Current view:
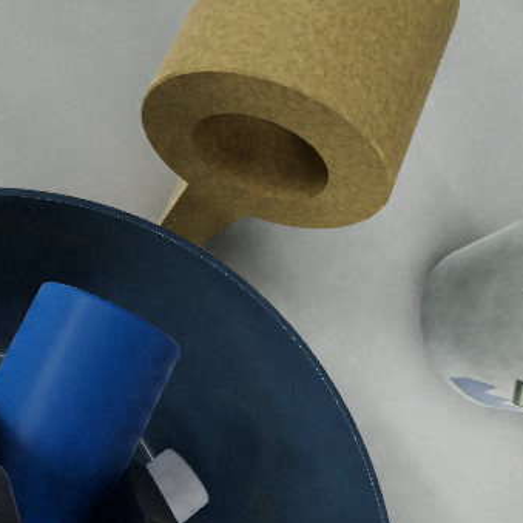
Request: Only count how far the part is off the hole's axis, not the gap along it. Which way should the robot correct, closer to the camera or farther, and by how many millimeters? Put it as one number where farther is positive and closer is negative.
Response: +6.2 mm
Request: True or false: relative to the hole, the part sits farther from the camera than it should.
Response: False
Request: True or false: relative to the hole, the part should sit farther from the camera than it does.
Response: True
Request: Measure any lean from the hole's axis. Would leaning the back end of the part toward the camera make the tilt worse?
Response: No
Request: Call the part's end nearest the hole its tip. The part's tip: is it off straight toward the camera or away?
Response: Toward, by 4°.
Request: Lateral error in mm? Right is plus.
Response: -13.6 mm
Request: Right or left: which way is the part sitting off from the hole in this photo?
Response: left
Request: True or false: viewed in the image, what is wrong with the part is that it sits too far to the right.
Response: False
